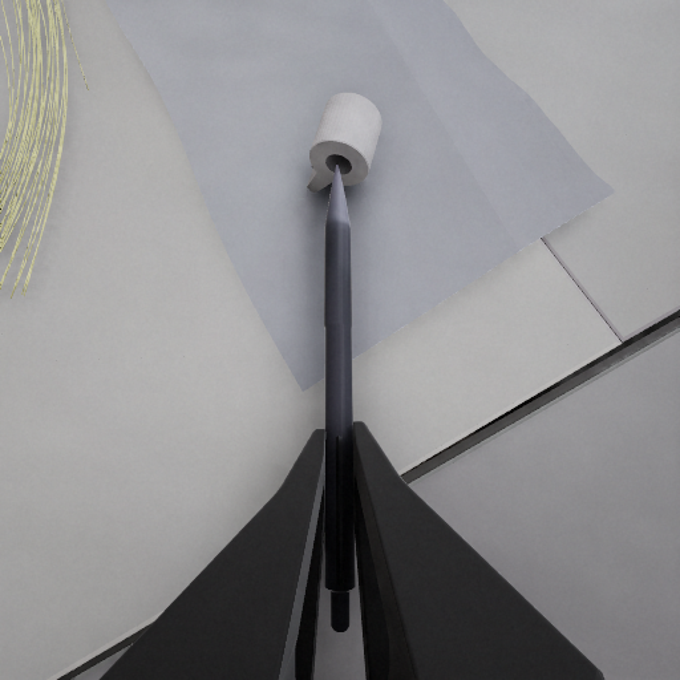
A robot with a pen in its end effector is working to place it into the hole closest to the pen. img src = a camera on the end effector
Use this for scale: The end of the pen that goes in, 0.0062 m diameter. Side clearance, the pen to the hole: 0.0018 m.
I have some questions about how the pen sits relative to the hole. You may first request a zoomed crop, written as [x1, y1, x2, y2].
[270, 110, 410, 250]
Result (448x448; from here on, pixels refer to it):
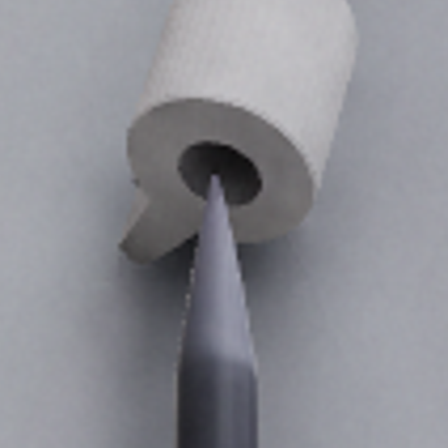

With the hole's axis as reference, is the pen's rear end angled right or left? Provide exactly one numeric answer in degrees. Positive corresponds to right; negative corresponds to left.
14.8

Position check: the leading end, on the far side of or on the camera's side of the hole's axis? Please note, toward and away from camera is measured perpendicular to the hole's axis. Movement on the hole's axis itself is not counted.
Camera's side

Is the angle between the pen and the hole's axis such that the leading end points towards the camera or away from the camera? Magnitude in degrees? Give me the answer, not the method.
Away, 3.4 degrees

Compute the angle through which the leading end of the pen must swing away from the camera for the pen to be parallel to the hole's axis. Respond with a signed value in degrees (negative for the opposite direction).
-3.4

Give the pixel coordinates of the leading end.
x=214, y=176

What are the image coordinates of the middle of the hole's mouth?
x=219, y=175

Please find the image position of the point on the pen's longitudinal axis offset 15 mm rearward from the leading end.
x=215, y=294

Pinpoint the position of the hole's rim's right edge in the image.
x=261, y=191

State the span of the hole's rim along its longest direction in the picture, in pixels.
89 px

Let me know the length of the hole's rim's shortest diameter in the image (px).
59 px

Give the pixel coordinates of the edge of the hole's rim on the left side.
x=178, y=159

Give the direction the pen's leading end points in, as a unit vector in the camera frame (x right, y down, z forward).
[-0.01, -0.96, 0.27]

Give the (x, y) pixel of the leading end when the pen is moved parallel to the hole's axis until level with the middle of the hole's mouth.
x=219, y=162

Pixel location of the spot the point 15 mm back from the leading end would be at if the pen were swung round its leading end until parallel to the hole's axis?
x=179, y=290

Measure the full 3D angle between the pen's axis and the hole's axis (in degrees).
15.2 degrees
